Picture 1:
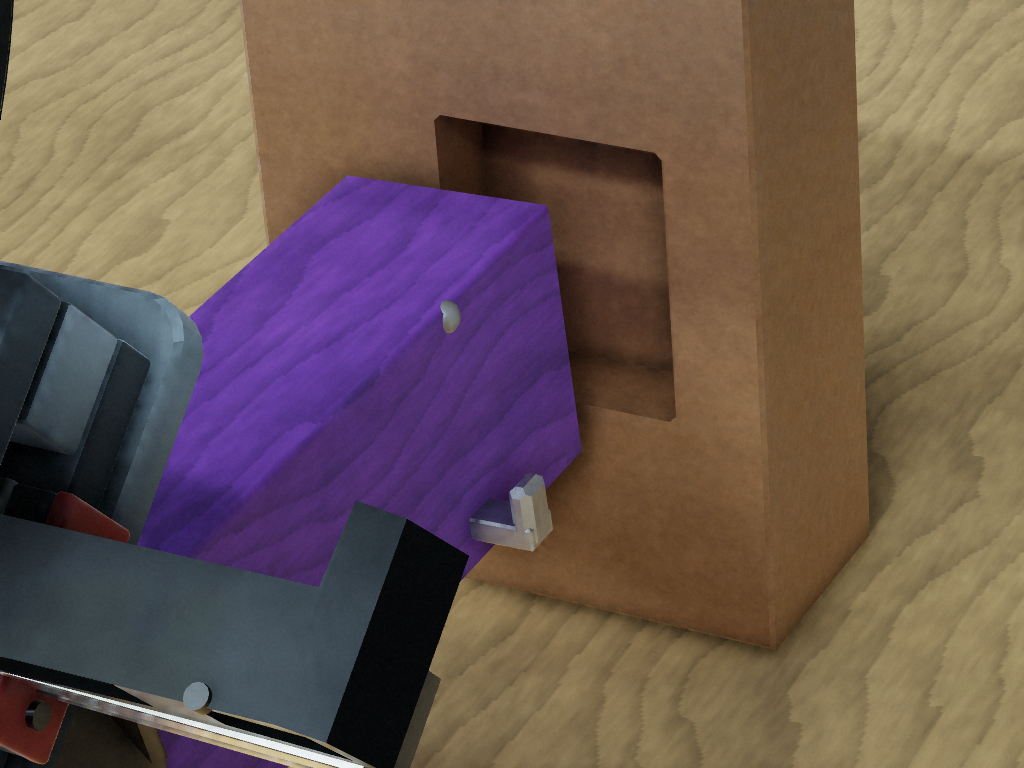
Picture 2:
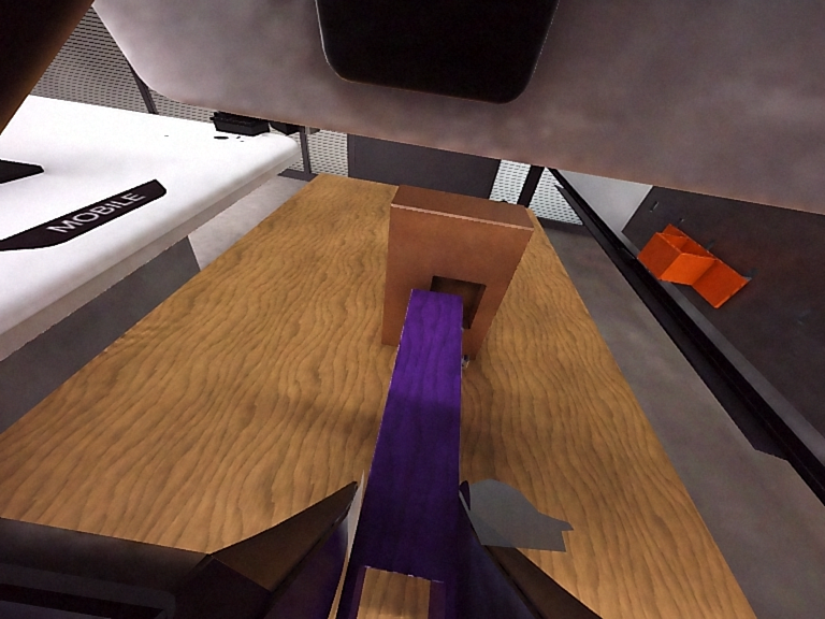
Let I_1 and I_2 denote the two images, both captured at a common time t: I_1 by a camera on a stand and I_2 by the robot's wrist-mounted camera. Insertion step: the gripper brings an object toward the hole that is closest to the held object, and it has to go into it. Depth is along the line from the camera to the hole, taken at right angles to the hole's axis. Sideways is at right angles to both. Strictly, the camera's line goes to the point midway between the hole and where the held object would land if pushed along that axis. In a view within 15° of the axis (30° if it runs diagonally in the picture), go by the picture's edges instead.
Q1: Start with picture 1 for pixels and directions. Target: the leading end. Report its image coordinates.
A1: (465, 312)
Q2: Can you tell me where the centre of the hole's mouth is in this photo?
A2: (555, 269)
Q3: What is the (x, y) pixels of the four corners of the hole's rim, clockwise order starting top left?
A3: (433, 113), (661, 153), (676, 423), (456, 377)
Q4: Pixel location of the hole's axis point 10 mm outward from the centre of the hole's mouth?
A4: (515, 308)
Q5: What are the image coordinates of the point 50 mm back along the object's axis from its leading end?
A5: (241, 532)
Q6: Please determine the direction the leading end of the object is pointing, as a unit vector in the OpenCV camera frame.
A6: [0.48, -0.49, 0.72]
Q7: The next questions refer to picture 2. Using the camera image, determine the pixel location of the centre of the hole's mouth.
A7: (452, 304)
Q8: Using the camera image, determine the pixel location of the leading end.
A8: (433, 313)
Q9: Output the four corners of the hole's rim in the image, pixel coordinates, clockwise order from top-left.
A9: (432, 275), (487, 284), (469, 329), (423, 321)
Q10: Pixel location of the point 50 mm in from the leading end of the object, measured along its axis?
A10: (423, 389)
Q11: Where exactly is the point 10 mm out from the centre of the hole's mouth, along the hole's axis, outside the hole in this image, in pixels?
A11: (452, 316)
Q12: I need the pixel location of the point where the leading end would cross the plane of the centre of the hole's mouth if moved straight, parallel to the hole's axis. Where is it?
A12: (434, 308)
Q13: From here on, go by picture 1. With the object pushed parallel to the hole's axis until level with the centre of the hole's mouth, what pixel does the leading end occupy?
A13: (483, 295)
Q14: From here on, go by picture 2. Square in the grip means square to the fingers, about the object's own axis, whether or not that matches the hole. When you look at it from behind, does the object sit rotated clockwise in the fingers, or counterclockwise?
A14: counterclockwise
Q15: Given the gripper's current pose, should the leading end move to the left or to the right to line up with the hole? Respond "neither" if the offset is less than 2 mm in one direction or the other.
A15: Right
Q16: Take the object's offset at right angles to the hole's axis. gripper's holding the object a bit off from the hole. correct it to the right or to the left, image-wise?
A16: to the right
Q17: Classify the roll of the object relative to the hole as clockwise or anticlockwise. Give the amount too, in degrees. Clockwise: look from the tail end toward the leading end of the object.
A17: Anticlockwise, 3°
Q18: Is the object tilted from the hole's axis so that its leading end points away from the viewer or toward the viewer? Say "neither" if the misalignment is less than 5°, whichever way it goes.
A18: neither
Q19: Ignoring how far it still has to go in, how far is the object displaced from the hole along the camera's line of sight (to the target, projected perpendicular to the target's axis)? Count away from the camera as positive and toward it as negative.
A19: +4 mm
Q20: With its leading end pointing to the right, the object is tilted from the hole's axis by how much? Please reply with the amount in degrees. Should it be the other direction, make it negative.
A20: +1
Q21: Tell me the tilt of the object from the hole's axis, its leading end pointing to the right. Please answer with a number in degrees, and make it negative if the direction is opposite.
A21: +1
